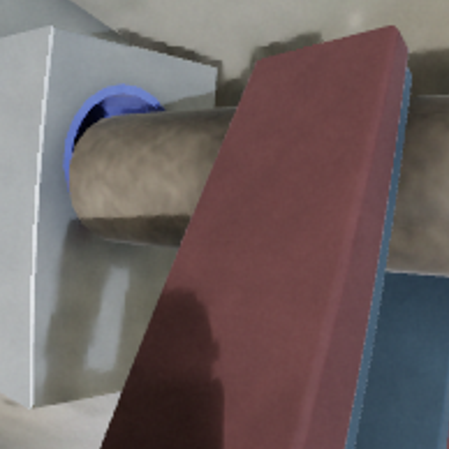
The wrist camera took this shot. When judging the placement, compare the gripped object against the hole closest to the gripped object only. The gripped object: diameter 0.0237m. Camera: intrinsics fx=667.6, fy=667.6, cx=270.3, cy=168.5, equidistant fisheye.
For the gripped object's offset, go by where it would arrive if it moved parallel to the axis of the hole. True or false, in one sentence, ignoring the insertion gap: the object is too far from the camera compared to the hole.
False, it is not too far from the camera.
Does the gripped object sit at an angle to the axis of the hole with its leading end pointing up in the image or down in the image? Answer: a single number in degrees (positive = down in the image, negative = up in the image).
+1
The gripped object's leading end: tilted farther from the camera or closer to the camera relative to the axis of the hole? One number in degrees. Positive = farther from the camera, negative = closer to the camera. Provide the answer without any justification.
0
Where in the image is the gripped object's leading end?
(113, 178)
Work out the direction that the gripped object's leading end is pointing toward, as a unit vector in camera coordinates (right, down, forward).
[-0.78, -0.01, 0.62]
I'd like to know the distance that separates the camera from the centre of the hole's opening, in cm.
13.1 cm
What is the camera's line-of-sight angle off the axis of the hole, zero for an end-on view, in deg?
39
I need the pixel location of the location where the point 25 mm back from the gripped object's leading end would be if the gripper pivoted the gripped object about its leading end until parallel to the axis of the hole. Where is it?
(207, 184)
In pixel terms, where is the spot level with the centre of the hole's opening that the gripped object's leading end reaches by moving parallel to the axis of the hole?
(112, 178)
